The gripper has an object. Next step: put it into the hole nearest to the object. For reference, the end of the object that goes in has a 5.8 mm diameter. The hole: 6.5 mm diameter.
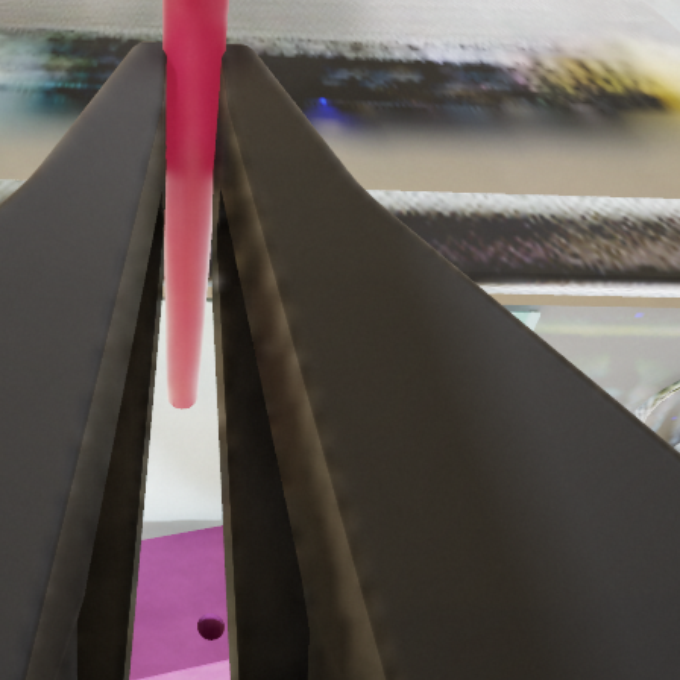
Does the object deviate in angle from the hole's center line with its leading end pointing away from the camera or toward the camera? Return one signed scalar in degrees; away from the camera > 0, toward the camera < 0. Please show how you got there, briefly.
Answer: If it were straight, the object would be seen about 42° from end-on
It's seen about 25° from end-on
Its rear end leans 42 - 25 = 17° toward the camera, so its leading end points away from the camera
=> 17
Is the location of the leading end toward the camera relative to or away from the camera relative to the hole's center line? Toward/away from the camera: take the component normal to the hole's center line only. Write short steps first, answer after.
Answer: Leading end at (182, 396), hole at (210, 626)
Gap along the axis ≈ 76.4 mm
Pushed straight in, it lands at (168, 616)
Its miss has a component of 5.9 px away from the camera
Scale that way ≈ 4.18 px/mm
Offset = 5.9 / 4.18 = 1.4 mm
=> away
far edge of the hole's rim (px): (211, 613)
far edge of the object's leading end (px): (183, 382)
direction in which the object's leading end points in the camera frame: [-0.04, 0.56, 0.83]
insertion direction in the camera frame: [-0.06, 0.77, 0.63]
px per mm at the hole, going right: 4.3
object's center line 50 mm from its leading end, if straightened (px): (197, 149)
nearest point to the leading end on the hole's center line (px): (238, 408)
